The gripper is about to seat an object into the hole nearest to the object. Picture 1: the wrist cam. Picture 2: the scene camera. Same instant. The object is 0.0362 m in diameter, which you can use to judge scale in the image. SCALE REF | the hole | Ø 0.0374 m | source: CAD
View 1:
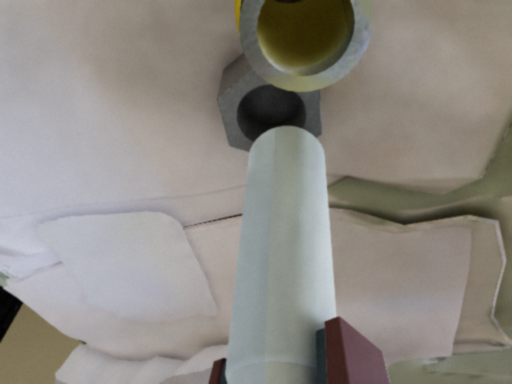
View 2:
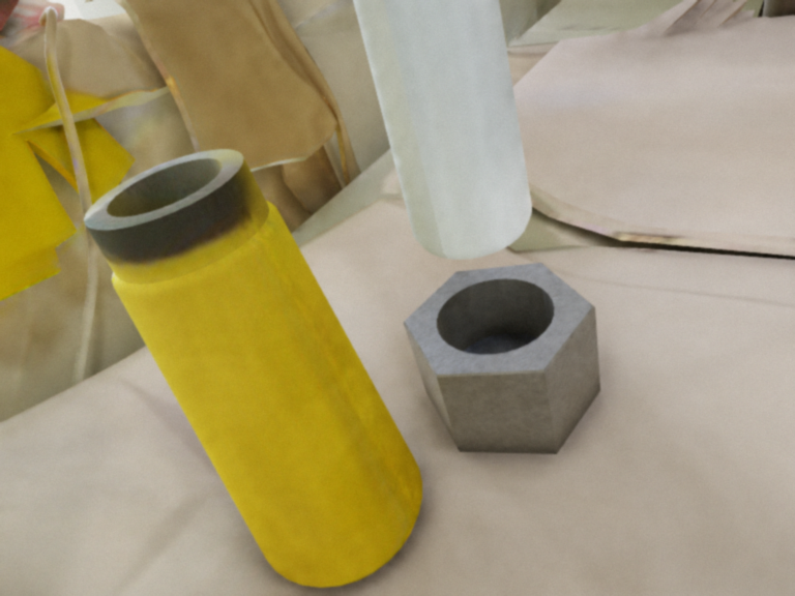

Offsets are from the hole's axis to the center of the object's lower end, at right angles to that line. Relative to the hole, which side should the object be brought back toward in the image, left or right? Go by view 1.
Left
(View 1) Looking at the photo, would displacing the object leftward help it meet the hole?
Yes
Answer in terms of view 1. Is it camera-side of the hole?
No.
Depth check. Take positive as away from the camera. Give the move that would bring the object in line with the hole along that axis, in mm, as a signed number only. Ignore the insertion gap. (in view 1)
-5.6
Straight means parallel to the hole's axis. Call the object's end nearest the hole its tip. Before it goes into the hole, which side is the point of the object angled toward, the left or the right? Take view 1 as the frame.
It's angled toward the right.
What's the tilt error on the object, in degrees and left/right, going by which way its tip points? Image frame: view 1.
2° right
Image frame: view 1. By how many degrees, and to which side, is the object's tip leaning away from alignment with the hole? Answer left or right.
2 degrees, right
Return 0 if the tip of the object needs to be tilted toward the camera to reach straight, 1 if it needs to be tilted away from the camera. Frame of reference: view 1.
0
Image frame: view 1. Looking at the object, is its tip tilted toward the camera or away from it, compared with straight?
away
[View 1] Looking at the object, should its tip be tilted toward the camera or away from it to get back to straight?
toward
